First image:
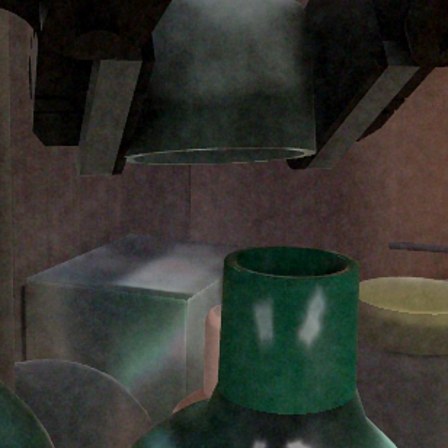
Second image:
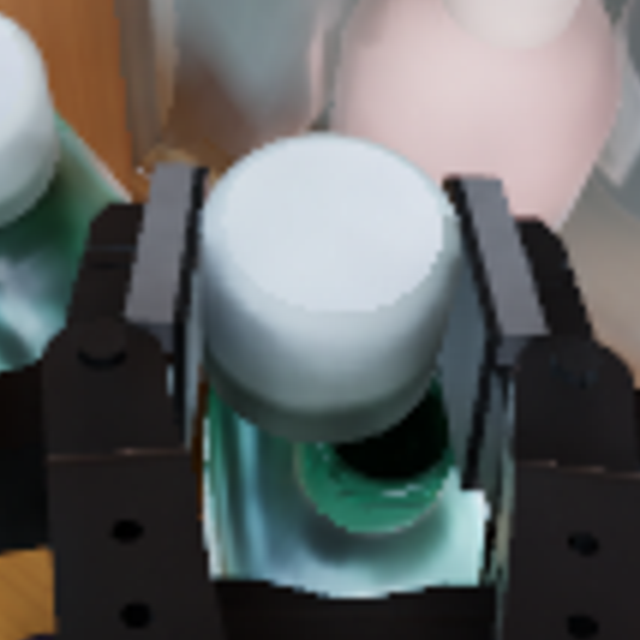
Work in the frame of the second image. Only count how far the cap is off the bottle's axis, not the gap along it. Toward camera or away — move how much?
1.9 mm toward the camera.
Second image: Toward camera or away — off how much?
1.9 mm away from the camera.
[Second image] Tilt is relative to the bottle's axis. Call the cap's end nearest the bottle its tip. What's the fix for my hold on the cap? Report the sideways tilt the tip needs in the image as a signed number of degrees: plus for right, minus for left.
-3.5°
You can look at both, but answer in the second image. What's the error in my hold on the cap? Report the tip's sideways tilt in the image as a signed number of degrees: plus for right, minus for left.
3.5°
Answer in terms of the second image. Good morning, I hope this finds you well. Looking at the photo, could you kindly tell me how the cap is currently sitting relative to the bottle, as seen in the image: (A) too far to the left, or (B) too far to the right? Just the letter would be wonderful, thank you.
A
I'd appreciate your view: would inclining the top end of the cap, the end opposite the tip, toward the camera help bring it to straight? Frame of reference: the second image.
Yes
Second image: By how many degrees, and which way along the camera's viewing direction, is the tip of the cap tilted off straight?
11.9° toward the camera
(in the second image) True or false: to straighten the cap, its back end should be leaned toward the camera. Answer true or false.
true
